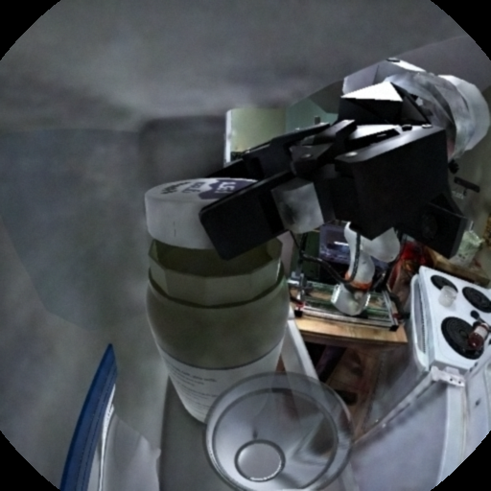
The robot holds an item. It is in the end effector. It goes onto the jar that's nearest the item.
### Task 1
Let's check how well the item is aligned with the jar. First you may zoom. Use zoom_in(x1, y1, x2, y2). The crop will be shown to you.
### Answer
zoom_in(110, 110, 380, 380)
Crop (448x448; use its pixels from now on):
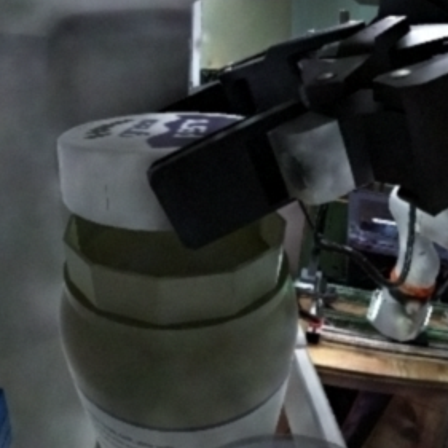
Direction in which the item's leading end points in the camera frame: [-0.03, 0.90, 0.42]
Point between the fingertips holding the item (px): (132, 178)
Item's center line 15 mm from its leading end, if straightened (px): (174, 138)
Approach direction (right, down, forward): [-0.03, 0.91, 0.42]
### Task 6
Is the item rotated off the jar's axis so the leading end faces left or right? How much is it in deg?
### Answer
0 degrees
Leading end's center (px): (175, 181)
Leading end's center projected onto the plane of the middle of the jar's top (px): (175, 199)
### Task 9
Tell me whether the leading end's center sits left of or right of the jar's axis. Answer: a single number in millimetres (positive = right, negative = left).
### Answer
+0.7
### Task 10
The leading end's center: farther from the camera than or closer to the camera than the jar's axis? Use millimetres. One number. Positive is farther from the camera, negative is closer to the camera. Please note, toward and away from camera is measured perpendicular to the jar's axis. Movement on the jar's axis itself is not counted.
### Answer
+14.6
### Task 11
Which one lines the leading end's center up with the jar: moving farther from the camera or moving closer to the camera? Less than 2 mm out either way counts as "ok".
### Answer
Closer
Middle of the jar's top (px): (174, 216)
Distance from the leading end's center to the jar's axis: 14.6 mm
